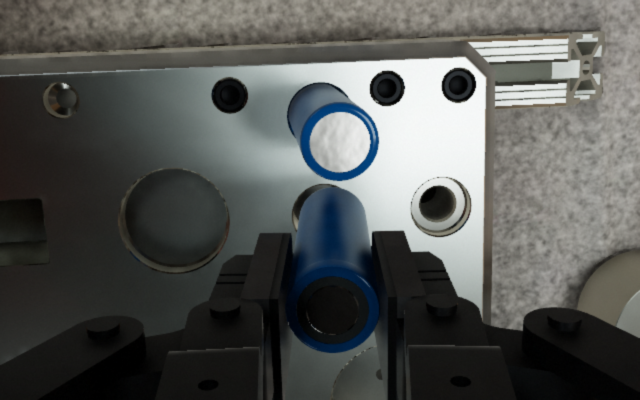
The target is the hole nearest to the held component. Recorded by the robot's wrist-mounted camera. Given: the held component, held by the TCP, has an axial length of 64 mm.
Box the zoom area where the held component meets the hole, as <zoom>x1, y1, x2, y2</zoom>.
<zoom>230, 80, 460, 310</zoom>
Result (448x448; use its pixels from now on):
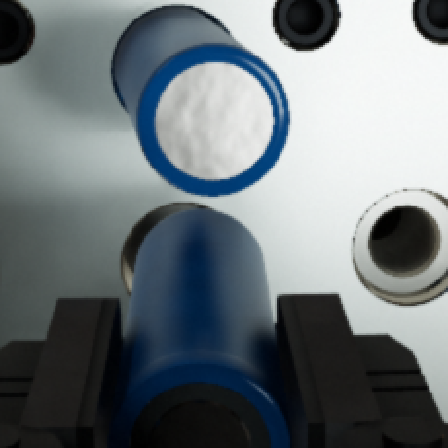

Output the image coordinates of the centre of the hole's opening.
(183, 263)

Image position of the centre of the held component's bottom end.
(200, 269)

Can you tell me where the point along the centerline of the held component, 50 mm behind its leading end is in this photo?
(199, 398)

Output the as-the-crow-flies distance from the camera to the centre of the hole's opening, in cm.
22.2 cm

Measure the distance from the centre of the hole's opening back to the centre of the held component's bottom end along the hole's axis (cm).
1.89 cm

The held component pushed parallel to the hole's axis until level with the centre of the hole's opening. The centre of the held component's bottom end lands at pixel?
(186, 238)

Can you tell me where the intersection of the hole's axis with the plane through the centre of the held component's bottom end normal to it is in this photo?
(196, 296)

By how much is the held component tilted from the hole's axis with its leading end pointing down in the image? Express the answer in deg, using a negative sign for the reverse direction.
-1

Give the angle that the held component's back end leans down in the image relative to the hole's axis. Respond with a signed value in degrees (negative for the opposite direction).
1

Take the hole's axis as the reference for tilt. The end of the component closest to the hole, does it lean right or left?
It leans right.

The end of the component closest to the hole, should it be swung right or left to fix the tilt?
It should be swung left.

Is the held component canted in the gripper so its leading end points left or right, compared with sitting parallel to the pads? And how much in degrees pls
0°

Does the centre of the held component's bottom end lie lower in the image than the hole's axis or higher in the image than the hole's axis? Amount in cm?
Higher, 0.39 cm

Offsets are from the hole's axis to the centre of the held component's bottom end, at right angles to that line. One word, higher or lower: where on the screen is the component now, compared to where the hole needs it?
higher
